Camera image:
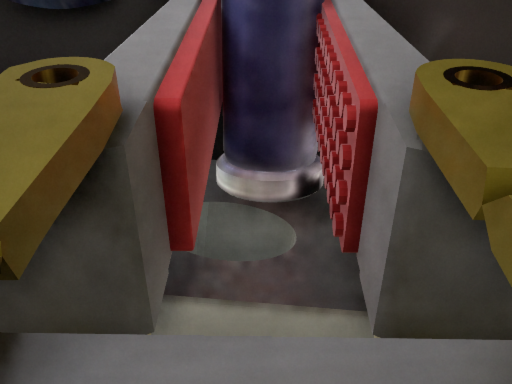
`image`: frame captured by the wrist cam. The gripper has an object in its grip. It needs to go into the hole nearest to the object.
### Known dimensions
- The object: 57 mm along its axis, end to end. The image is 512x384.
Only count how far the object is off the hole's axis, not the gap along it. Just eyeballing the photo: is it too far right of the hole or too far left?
It's too far right.
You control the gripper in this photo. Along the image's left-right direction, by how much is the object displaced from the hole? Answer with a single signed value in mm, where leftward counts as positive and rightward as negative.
-7 mm
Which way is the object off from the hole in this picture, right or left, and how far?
Right, 7 mm
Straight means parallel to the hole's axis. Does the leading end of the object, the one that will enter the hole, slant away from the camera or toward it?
away
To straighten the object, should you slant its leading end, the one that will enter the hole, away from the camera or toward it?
toward
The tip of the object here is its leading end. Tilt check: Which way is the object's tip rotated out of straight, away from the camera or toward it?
The tip is rotated 3° away from the camera.
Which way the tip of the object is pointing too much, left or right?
It points too much to the right.
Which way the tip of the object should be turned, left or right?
It should be turned to the left.
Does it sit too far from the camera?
Yes.
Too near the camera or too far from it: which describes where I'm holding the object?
Too far from it.
